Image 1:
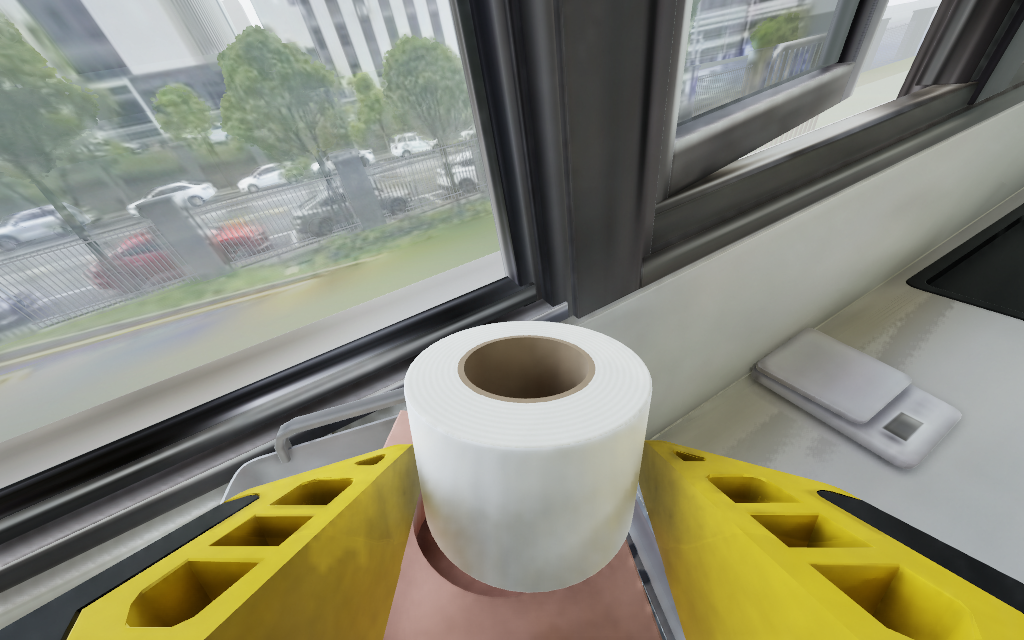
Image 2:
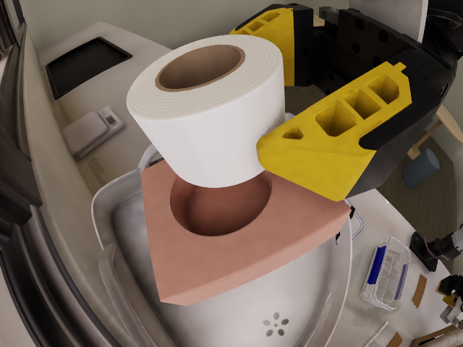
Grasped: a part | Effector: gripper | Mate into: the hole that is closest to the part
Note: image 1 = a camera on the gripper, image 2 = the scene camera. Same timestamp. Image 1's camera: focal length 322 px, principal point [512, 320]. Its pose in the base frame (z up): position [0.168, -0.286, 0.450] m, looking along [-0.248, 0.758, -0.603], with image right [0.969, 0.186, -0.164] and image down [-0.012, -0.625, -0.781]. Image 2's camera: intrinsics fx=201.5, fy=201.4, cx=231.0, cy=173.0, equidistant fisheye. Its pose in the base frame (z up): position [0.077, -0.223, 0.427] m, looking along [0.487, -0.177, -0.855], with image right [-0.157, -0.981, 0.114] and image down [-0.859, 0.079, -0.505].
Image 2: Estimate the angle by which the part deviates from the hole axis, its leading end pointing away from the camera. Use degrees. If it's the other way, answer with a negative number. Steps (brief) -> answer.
Leading end at [223, 134]
30 mm back along its center line: [207, 87]
If it were straight, that would be at [205, 84]
The difference has a component of 3.3 px toward the camera
At about 0.9 px/mm, that's 3.3 / 0.9 = 3.7 mm
Its back end leans asin(3.7 / 30) = 7° that way, so its leading end points away from the camera
Answer: 7
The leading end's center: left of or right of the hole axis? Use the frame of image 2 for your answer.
right
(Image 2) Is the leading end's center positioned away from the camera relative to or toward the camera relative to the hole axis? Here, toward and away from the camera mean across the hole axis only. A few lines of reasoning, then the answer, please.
Image 2: leading end at [223, 134], hole at [217, 185]
Image 1: leading end at [527, 478], hole at [498, 500]
Let g be the gap along the axis, d the offset away from image 2's camera, and s the offset to the right in image 2
s ≈ 14.0 mm
In image 2 it looks 22.8 mm out along the axis: 0.64 g + 0.77 d - 0.07 s = 22.8
In image 1 it looks 8.3 mm across the axis (right is positive): 1.0 d + 0.04 s = 8.3
Solving: g = 27.8 mm, d = 7.7 mm
Answer: away
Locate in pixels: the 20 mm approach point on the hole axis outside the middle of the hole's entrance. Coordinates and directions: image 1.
[503, 461]
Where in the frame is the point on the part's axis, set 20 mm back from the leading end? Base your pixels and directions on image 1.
[526, 428]
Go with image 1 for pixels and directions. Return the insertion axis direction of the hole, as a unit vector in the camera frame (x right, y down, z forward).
[-0.10, 0.93, 0.37]
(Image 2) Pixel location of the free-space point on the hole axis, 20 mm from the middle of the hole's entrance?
[207, 163]
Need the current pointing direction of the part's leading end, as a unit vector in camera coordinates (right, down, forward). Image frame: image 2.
[0.20, 0.52, 0.83]
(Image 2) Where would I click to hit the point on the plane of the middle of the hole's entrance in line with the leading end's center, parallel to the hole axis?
[235, 167]
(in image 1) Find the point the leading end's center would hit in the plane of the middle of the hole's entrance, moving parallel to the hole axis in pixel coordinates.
[517, 538]
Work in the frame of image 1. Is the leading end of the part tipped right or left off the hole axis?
right
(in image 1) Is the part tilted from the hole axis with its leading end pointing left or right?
right
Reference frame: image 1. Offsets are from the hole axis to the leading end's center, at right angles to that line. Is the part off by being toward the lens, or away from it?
Toward the lens, 13.3 mm.
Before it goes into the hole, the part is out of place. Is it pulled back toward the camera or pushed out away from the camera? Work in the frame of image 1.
Pulled back
